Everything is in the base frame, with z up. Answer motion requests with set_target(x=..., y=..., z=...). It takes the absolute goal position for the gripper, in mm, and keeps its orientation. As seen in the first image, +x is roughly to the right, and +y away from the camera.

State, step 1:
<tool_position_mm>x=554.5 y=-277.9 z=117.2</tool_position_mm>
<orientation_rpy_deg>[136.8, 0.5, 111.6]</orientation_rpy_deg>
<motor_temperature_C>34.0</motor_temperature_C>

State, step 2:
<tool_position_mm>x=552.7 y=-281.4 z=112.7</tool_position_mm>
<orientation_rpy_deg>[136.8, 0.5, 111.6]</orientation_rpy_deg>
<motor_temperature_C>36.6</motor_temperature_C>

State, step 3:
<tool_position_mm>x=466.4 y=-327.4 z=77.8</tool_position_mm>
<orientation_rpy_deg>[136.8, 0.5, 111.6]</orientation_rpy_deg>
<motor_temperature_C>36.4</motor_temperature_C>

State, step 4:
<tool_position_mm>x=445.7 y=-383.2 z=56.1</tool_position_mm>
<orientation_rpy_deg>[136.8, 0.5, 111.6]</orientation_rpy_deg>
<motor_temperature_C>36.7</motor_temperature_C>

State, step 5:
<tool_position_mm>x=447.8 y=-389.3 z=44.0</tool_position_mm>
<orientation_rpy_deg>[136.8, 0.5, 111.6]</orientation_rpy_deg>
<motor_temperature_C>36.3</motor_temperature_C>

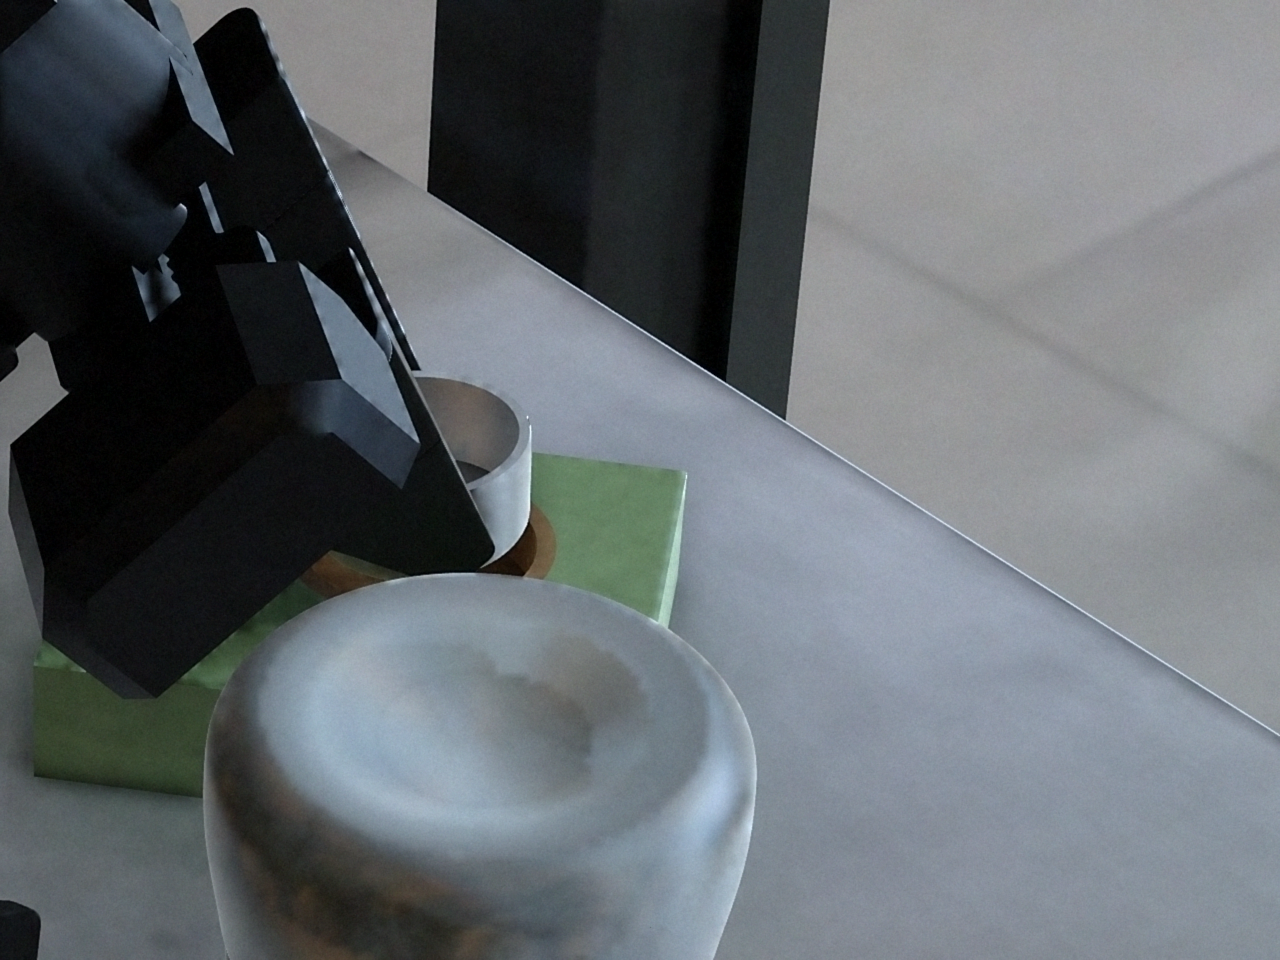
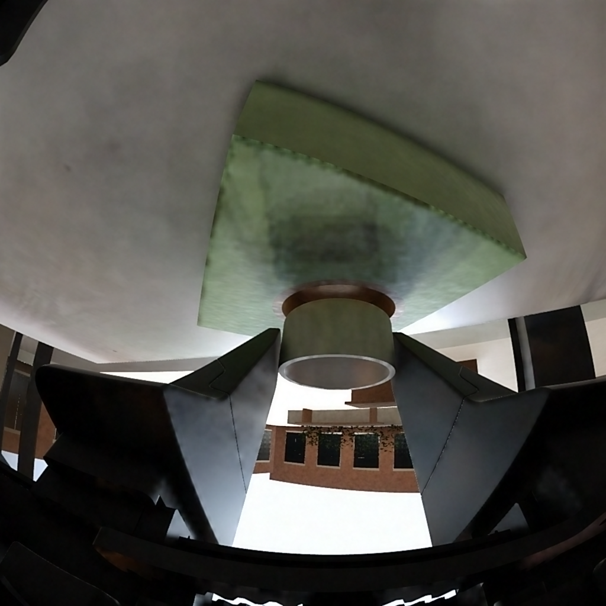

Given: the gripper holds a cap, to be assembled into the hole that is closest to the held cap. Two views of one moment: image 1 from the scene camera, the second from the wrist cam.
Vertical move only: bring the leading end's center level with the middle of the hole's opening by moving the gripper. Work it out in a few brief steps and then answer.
Now at x=447.8 y=-389.3 z=44.0
Move by x=0.0 y=0.0 z=-4.0
x: 447.8 + 0.0 = 447.8
y: -389.3 + 0.0 = -389.3
z: 44.0 - 4.0 = 40.0
=> set_target(x=447.8, y=-389.3, z=40.0)
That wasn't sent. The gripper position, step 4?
x=445.7 y=-383.2 z=56.1
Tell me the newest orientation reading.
[136.8, 0.5, 111.6]
